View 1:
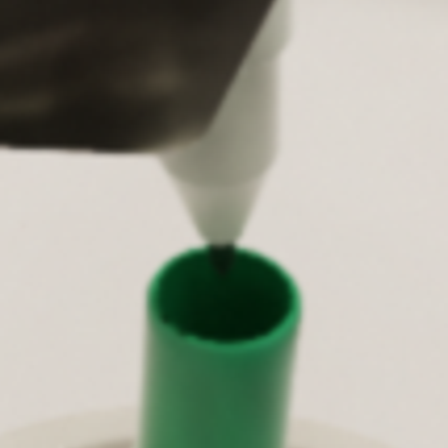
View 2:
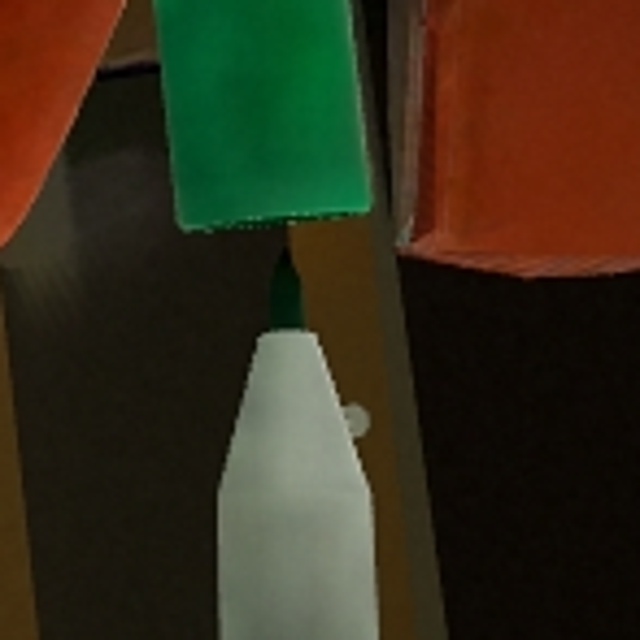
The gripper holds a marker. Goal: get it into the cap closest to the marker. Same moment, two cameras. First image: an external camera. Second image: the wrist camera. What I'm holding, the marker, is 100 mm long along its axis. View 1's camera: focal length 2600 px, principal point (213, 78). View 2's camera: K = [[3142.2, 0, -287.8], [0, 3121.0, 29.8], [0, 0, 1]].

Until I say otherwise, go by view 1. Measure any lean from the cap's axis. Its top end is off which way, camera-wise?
Toward the camera.

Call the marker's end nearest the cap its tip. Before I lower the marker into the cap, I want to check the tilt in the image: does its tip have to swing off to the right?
No
